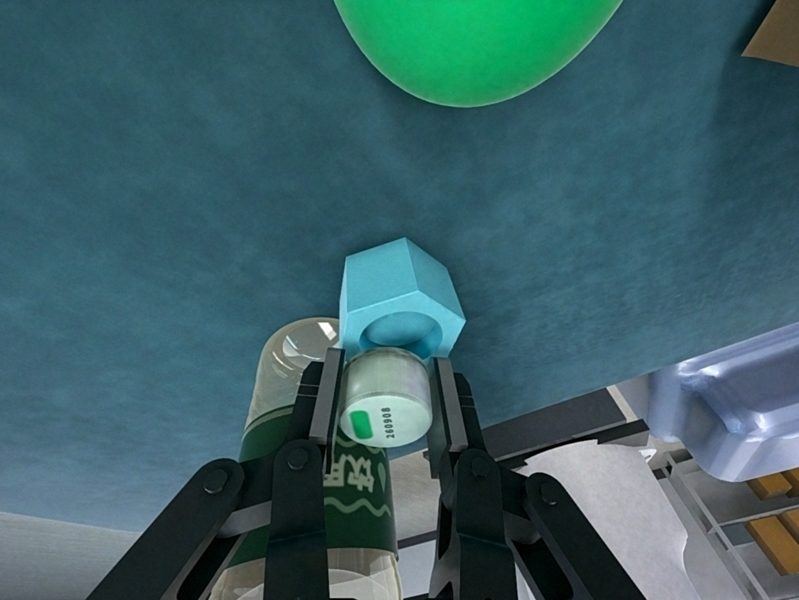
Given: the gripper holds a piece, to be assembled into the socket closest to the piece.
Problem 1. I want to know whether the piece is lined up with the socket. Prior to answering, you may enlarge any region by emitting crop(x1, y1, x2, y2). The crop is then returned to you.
crop(280, 310, 470, 500)
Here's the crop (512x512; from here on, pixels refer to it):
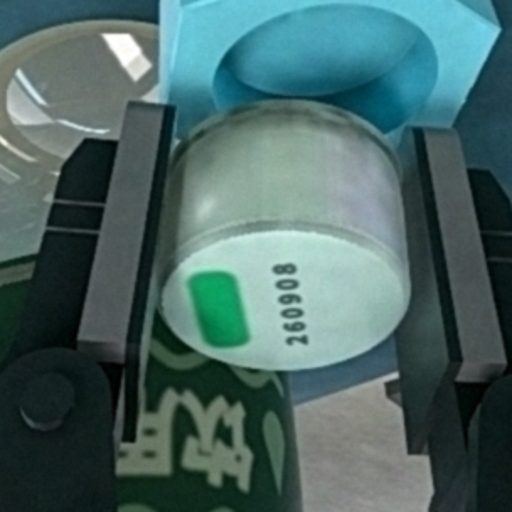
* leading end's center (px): (284, 181)
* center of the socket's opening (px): (326, 84)
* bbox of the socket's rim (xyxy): [212, 3, 438, 152]
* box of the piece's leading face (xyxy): [166, 97, 401, 252]
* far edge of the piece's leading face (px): (295, 252)
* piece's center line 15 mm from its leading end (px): (283, 271)
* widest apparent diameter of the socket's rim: 227 px
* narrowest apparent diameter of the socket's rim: 145 px
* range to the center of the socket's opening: 14.3 cm
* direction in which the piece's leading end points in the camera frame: [-0.02, -0.60, 0.80]
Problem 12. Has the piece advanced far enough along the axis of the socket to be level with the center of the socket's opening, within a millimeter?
no
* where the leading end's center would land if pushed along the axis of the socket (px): (275, 94)
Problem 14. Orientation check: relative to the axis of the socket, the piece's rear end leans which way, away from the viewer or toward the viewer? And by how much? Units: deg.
7 degrees toward
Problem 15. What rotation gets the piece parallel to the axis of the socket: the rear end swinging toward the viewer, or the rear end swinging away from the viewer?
away
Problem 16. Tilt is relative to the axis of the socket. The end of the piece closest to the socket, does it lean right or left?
It leans right.
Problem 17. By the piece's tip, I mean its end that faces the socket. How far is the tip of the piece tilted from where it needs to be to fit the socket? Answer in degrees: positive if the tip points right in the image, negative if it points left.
+5°
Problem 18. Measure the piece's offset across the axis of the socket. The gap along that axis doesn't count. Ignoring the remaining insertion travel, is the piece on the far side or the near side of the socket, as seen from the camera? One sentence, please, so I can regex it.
It is on the far side.
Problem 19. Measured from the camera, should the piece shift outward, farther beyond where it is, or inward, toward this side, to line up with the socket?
Inward
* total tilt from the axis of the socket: 9 degrees
